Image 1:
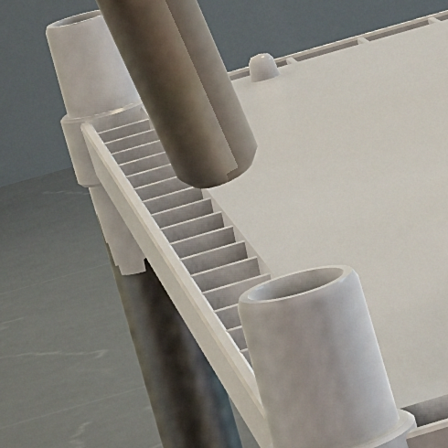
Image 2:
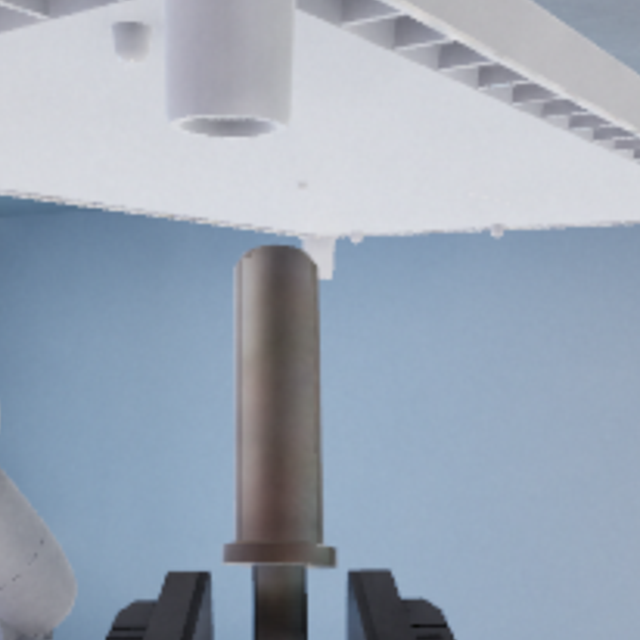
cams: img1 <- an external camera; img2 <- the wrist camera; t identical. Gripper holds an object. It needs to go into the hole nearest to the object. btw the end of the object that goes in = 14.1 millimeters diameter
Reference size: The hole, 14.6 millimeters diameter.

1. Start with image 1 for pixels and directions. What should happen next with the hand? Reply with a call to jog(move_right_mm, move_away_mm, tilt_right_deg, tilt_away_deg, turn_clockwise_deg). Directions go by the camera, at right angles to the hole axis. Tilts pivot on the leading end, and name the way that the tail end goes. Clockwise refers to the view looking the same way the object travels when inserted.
jog(6.7, -4.6, 7, 11, 0)

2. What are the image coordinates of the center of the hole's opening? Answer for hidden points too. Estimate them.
[295, 283]

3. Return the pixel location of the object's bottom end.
[222, 173]

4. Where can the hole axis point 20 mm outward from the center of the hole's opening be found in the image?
[263, 165]

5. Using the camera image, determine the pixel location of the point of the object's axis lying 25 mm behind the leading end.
[164, 35]

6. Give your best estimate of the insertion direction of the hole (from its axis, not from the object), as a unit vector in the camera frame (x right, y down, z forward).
[0.25, 0.94, 0.23]

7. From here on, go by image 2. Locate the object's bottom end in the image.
[276, 253]

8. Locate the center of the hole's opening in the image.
[228, 127]

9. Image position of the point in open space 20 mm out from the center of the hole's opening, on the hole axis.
[226, 255]

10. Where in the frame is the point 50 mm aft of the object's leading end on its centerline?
[269, 558]

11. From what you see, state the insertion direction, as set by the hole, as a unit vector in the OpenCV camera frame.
[0.02, -0.99, -0.17]

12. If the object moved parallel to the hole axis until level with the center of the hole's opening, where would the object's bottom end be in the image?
[278, 128]

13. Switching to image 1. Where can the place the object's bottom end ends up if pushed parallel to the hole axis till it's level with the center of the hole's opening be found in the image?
[254, 289]

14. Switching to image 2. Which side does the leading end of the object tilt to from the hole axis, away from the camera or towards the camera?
Away

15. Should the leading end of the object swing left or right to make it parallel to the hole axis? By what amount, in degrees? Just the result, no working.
Left, 1°
